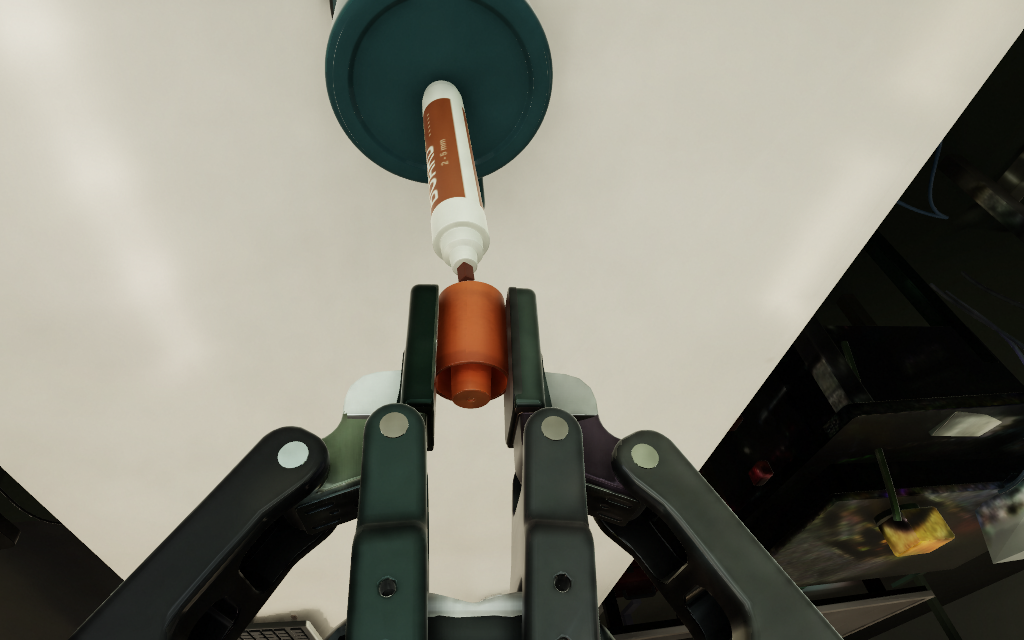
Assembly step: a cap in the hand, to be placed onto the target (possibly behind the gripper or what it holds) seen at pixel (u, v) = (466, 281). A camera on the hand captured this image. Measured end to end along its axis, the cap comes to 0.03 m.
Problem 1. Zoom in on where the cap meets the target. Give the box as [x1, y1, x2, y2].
[380, 200, 570, 390]
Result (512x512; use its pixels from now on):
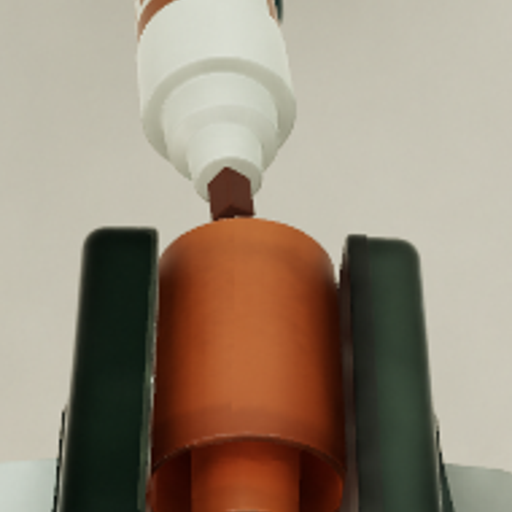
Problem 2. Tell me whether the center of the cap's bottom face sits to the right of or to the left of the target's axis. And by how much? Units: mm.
Right, 0.4 mm
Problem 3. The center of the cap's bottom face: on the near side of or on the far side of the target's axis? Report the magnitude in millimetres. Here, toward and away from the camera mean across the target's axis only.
Near side, 3.4 mm
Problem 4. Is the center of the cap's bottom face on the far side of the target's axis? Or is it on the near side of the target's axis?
Near side
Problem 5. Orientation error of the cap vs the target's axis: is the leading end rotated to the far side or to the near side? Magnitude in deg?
Near side, 4 degrees
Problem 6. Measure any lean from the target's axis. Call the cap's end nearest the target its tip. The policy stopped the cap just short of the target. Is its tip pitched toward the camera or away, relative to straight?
Its tip is pitched toward the camera.
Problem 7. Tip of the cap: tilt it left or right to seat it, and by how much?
Left by 6°
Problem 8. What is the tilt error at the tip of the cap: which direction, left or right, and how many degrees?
Right, 6°
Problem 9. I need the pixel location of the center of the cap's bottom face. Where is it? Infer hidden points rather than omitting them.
(245, 276)
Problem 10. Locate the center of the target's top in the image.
(233, 220)
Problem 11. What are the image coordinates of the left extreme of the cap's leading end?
(154, 280)
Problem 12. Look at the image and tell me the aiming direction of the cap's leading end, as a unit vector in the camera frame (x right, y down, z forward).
[-0.05, -0.79, 0.61]
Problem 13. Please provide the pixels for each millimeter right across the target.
9.3
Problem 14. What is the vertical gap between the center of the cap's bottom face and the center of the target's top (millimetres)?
11.7 mm
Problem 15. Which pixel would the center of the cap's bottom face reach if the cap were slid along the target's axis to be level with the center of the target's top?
(234, 196)
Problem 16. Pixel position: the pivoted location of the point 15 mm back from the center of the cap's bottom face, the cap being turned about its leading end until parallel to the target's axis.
(261, 389)
